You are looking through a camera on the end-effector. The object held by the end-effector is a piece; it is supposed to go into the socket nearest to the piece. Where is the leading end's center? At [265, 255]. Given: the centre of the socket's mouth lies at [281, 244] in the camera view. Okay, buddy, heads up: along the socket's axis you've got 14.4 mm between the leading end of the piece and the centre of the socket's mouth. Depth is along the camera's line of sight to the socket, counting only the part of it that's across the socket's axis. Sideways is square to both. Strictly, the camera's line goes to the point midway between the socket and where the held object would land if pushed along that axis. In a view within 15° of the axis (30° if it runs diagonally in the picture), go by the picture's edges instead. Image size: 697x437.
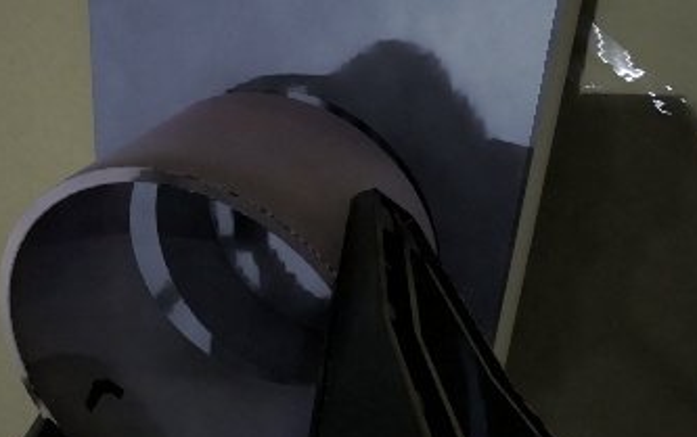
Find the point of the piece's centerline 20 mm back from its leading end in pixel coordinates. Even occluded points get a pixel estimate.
[232, 296]
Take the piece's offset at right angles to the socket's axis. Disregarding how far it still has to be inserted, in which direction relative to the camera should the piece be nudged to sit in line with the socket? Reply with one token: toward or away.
away
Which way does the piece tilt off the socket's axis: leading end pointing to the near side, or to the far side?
Far side
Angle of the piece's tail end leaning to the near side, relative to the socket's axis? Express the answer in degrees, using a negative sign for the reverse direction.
1.5
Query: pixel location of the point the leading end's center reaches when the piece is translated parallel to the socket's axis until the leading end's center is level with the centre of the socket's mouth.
[290, 234]
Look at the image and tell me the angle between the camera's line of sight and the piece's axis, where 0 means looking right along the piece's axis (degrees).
35.5°
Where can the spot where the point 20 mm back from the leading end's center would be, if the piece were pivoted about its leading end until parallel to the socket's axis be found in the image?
[223, 288]
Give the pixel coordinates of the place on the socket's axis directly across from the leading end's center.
[256, 265]
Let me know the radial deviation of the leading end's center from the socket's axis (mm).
4.2 mm
